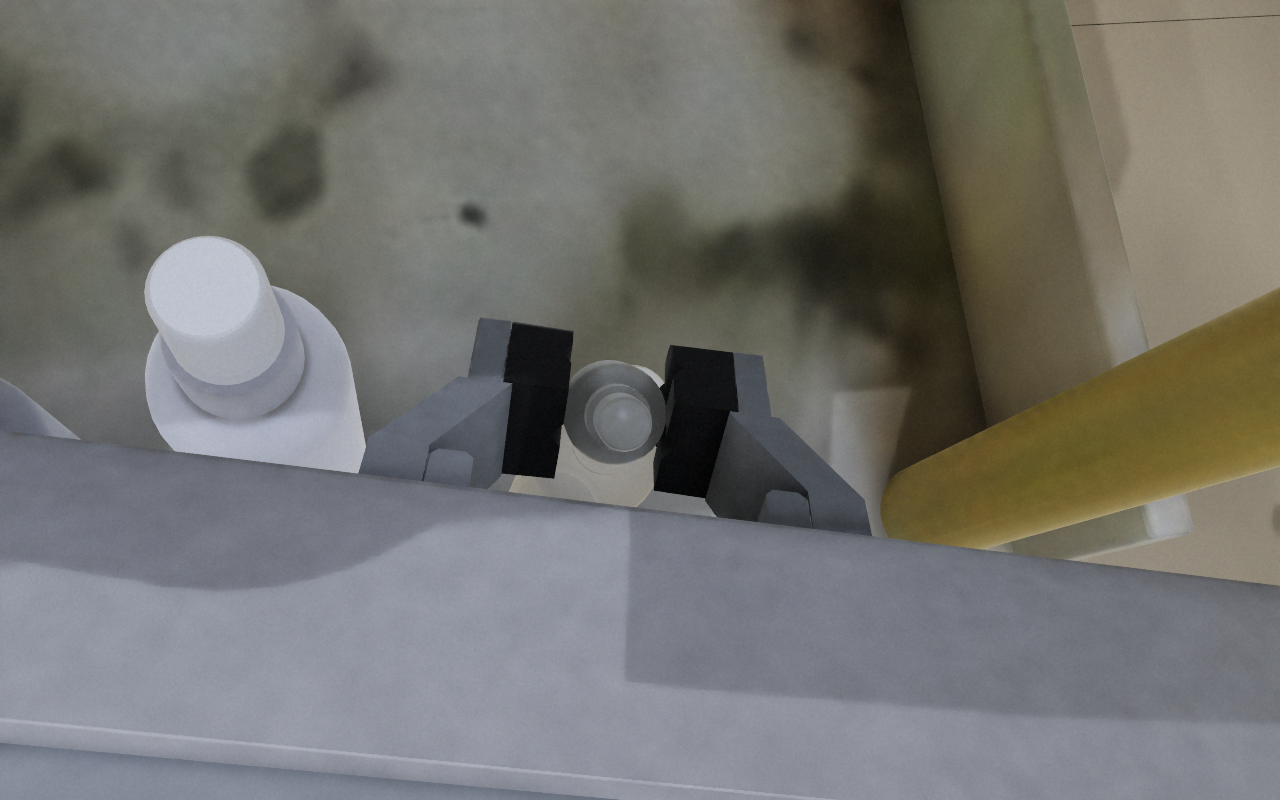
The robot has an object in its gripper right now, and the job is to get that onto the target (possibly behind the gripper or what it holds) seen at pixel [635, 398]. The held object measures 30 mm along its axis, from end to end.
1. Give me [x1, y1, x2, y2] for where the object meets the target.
[440, 280, 750, 590]
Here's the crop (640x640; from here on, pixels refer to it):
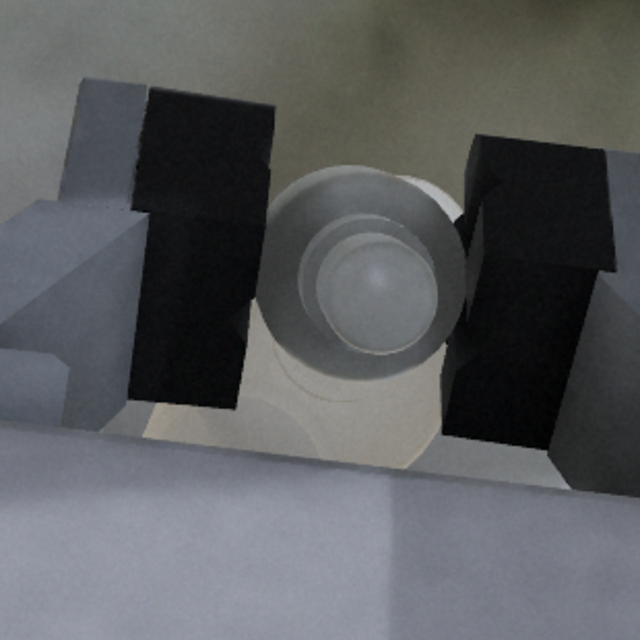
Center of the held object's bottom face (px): [349, 264]
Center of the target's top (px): [404, 243]
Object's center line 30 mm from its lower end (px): [381, 298]
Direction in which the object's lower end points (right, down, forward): [-0.10, -0.07, 0.99]
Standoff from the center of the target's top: 3 mm
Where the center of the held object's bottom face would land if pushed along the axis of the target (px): [344, 273]
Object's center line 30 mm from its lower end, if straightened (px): [420, 153]
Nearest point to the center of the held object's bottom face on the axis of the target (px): [410, 234]

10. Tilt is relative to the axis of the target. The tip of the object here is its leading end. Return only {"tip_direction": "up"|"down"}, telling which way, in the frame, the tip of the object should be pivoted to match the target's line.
{"tip_direction": "down"}

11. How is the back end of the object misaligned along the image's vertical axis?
Tilted down

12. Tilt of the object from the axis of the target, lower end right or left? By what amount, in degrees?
Right, 4°

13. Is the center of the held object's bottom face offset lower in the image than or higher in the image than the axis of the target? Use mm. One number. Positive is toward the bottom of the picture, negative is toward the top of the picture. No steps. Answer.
3

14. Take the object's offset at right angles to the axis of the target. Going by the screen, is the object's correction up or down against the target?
The correction is up on the screen.

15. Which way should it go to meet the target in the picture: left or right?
Right

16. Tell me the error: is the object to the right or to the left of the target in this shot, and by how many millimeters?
To the left, 5 millimeters
